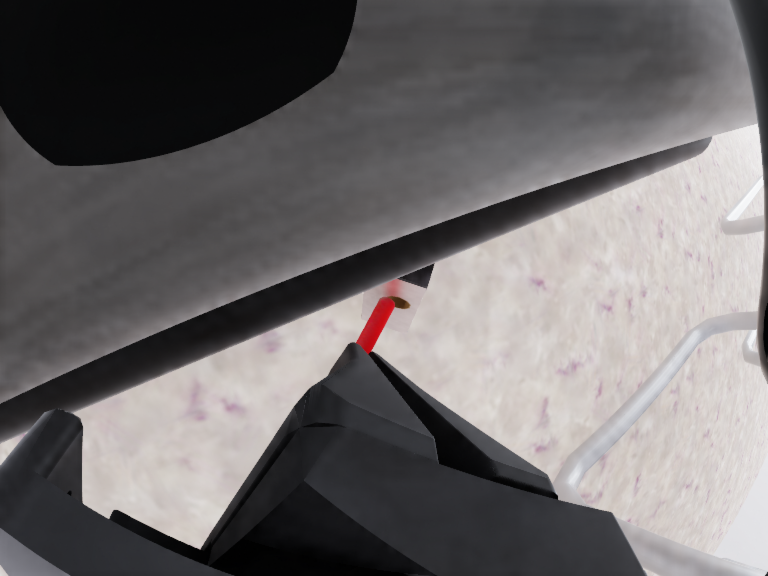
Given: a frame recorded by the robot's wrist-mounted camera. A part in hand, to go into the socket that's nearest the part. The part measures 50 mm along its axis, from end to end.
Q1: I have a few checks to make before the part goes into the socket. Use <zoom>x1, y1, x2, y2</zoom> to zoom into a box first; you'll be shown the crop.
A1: <zoom>330, 250, 430, 350</zoom>
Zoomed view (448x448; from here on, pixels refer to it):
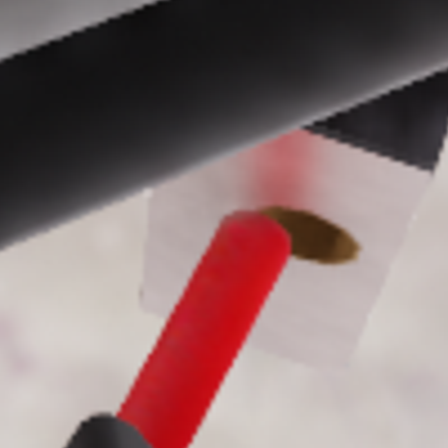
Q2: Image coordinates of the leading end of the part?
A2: [266, 219]
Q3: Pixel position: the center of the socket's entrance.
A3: [304, 236]
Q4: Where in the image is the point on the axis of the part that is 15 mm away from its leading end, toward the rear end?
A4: [179, 381]
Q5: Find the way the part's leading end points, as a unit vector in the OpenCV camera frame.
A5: [0.46, -0.84, 0.31]
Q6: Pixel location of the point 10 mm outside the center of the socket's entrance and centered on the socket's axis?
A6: [267, 344]
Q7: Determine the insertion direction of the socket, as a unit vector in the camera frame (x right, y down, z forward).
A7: [0.31, -0.85, 0.44]
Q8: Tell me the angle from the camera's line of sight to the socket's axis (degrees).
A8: 65 degrees
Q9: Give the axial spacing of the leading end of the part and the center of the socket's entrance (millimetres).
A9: 1 mm
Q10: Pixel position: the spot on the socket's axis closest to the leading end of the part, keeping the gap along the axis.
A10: [300, 248]
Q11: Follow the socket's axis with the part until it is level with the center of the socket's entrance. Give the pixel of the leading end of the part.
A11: [270, 207]
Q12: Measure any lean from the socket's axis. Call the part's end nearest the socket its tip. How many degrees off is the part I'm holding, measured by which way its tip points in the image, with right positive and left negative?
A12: 9°
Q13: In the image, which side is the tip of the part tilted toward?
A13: Right
